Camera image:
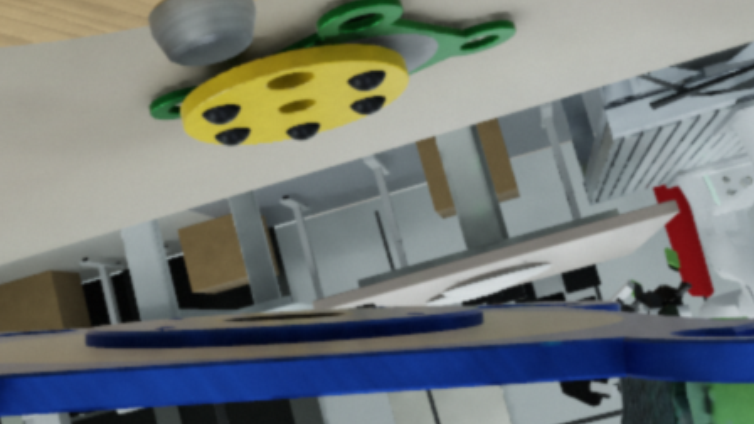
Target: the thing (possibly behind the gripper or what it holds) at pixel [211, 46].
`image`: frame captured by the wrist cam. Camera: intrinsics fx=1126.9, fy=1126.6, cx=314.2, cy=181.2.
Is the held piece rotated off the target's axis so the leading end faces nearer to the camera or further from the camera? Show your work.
If it were straight, the held piece would be seen about 87° from end-on
It's seen about 92° from end-on
Its tail end leans 92 - 87 = 5° further from the camera, so its leading end points nearer to the camera
Answer: Nearer

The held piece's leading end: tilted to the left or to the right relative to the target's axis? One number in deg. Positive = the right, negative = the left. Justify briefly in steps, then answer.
Leading end at (284, 315)
10 mm back along its center line: (289, 409)
If it were straight, that would be at (308, 407)
The difference has a component of 18.7 px to the left
At about 9.46 px/mm, that's 18.7 / 9.46 = 2.0 mm
Its tail end leans asin(2.0 / 10) = 12° that way, so its leading end points to the right
Answer: 12

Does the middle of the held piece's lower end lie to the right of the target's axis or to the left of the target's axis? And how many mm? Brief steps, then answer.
Leading end at (284, 315), target at (211, 46)
Gap along the axis ≈ 31.0 mm
Pushed straight on, it lands at (215, 45)
Its miss has a component of 4.3 px to the right
Scale that way ≈ 8.98 px/mm
Offset = 4.3 / 8.98 = 0.5 mm
Answer: 0.5 mm right

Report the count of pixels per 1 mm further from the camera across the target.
2.7

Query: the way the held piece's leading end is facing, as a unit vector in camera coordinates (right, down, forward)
[-0.05, -1.00, 0.08]

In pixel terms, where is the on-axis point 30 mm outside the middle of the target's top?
(278, 307)

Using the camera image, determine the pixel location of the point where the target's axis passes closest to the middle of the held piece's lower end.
(280, 316)

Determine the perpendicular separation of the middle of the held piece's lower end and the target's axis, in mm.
0.5
